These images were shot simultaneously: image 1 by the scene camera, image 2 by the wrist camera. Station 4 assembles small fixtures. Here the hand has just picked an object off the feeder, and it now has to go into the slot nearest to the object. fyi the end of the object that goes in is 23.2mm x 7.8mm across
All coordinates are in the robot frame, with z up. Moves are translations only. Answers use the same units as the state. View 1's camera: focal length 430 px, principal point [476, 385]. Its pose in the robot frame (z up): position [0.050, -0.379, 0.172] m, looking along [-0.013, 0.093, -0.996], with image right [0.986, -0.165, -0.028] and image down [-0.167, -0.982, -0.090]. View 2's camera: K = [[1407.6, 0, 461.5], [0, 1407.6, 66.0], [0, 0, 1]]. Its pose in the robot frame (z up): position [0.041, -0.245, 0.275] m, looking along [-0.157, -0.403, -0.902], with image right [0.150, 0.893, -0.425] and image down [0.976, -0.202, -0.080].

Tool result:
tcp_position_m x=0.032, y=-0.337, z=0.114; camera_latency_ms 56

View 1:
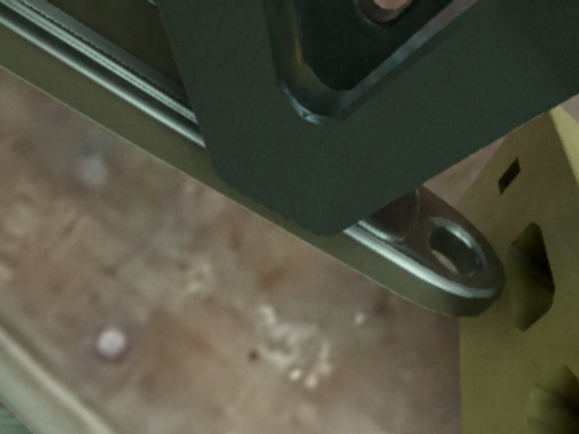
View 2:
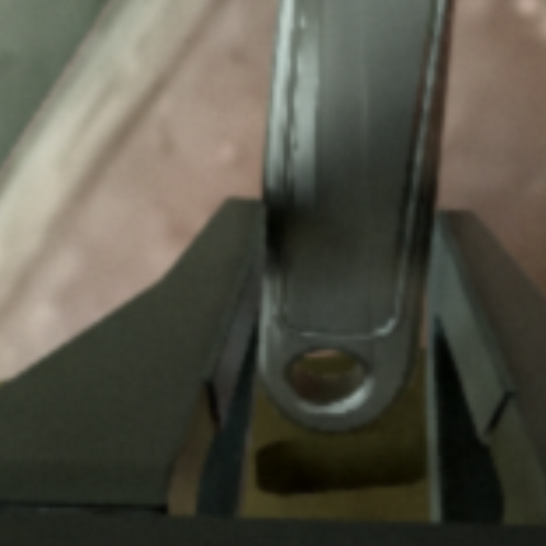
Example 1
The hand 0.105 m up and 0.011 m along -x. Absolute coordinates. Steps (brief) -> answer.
Now at x=0.032, y=-0.337, z=0.114
Move by x=-0.011, y=0.000, z=0.105
x: 0.032 - 0.011 = 0.021
y: -0.337 + 0.000 = -0.337
z: 0.114 + 0.105 = 0.219
Answer: x=0.021, y=-0.337, z=0.219

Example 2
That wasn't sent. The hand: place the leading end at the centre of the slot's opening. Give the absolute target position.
x=0.038, y=-0.335, z=0.115

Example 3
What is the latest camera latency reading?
56 ms
